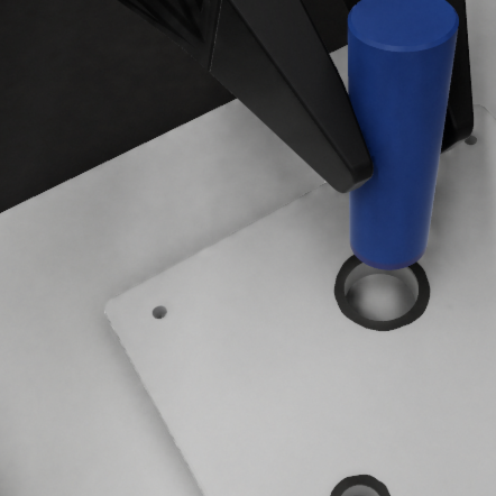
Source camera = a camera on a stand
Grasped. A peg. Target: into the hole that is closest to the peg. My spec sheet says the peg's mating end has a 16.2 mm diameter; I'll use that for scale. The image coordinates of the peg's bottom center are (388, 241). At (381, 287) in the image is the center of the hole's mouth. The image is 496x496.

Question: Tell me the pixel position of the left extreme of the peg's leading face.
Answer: (349, 238)
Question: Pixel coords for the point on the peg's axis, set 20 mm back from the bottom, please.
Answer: (393, 168)
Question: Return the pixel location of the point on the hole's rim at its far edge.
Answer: (383, 256)
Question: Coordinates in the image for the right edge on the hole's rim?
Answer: (418, 290)
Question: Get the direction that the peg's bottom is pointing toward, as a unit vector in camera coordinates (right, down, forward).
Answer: [0.03, 0.58, 0.82]
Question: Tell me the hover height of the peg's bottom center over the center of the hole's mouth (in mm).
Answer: 16.8
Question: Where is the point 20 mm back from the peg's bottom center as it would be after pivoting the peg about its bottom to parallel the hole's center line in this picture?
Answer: (393, 179)
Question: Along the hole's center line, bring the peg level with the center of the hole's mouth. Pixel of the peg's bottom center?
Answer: (384, 281)
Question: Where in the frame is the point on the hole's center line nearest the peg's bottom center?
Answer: (384, 247)
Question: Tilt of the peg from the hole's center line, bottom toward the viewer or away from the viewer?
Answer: Toward
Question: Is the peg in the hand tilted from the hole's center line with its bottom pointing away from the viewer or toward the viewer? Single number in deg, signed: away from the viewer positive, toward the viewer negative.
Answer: -7.3
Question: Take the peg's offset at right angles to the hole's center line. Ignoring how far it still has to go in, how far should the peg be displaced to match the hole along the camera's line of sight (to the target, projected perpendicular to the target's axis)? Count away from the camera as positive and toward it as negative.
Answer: -1.7 mm
